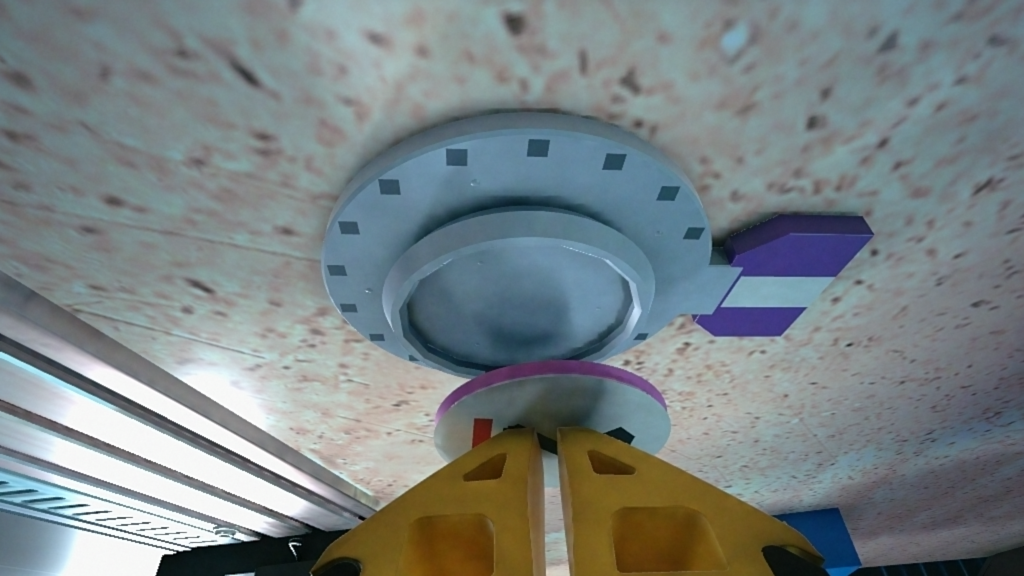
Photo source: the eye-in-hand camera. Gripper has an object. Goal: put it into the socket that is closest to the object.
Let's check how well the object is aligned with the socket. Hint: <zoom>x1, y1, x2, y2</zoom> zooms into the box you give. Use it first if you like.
<zoom>290, 80, 760, 550</zoom>
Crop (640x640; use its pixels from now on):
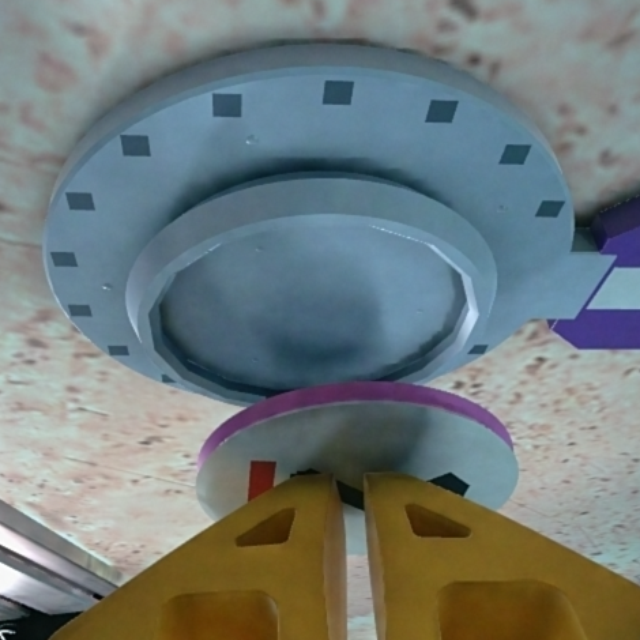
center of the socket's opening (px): [314, 332]
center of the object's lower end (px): [354, 468]
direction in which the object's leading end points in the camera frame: [-0.02, -0.73, 0.68]
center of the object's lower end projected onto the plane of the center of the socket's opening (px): [343, 359]
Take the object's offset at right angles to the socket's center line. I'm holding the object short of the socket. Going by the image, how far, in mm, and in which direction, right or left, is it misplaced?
3.7 mm, right
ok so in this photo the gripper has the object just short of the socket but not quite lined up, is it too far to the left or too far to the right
too far to the right
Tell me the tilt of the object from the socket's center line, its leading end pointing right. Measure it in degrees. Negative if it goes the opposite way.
1.2
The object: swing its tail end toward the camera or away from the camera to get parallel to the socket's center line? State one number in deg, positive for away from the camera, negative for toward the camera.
5.9
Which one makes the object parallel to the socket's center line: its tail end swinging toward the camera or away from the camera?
away
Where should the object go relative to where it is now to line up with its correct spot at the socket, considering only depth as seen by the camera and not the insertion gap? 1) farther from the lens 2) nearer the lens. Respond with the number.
2
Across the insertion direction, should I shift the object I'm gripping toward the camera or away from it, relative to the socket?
I should shift it toward the camera.
